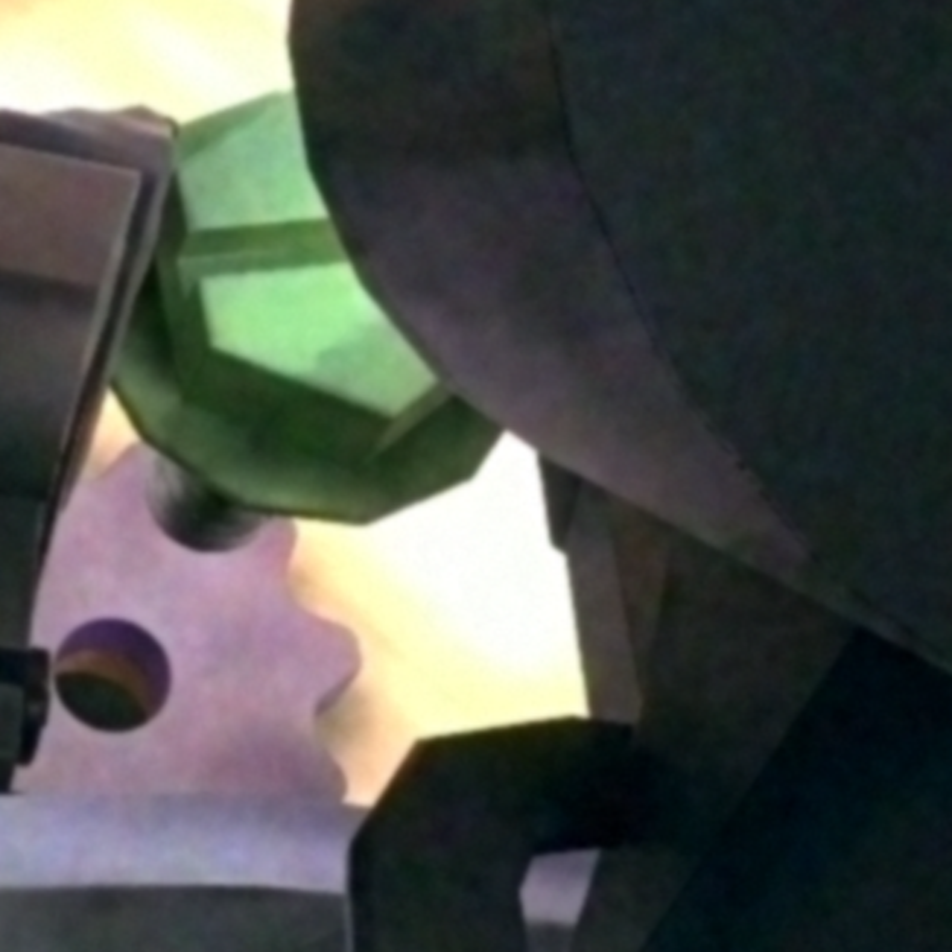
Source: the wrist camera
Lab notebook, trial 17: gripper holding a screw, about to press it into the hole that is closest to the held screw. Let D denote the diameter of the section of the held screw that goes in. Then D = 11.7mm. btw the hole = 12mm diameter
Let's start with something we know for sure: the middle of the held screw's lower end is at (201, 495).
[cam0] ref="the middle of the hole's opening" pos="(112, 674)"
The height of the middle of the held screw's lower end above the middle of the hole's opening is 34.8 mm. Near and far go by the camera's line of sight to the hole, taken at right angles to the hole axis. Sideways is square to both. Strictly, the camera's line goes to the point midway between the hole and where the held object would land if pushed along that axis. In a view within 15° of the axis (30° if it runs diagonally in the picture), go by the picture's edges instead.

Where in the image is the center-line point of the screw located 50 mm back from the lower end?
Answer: (322, 279)

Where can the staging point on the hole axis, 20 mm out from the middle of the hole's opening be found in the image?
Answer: (152, 597)

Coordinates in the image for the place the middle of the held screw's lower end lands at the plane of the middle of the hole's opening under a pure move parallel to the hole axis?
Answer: (128, 638)

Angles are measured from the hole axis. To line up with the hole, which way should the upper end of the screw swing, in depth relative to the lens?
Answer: Away from the lens

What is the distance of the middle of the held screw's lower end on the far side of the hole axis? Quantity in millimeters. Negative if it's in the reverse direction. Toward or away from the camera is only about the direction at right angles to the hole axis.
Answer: 4

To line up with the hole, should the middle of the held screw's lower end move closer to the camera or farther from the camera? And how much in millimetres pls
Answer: Closer, 4 mm

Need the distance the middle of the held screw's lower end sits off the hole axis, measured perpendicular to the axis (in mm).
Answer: 4 mm
